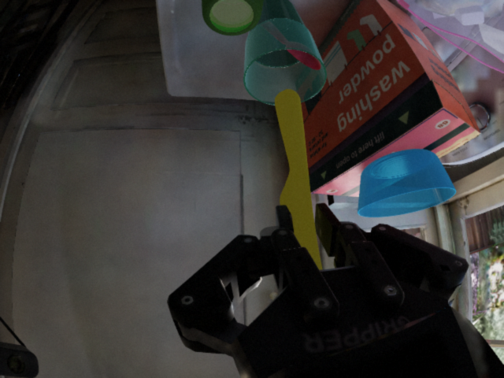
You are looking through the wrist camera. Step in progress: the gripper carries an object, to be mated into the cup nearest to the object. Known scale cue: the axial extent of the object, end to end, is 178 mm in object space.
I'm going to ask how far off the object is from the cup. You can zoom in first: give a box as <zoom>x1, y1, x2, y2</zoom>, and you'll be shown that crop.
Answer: <zoom>220, 40, 360, 180</zoom>
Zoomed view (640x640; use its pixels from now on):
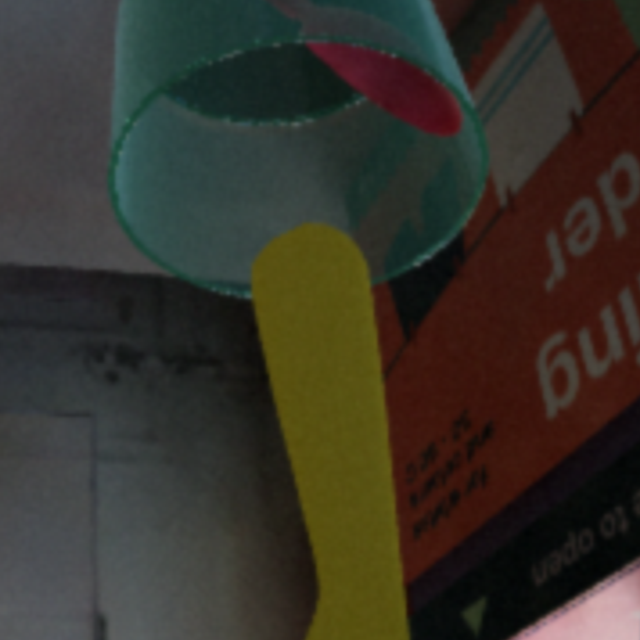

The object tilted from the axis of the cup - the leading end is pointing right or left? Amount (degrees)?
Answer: 0 degrees

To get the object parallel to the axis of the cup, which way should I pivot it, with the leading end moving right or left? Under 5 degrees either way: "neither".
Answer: neither

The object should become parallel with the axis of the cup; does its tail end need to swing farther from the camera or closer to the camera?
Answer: Farther

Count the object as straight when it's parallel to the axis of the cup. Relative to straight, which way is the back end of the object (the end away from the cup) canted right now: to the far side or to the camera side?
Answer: Camera side

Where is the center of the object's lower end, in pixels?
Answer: (308, 226)

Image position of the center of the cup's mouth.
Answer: (300, 181)

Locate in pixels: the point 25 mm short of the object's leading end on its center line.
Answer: (320, 307)

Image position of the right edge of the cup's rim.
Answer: (481, 161)

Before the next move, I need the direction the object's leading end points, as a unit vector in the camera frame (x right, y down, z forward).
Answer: [-0.02, -0.91, 0.41]

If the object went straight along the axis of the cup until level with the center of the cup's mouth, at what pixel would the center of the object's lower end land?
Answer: (300, 181)

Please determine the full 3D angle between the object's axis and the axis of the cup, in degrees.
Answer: 4
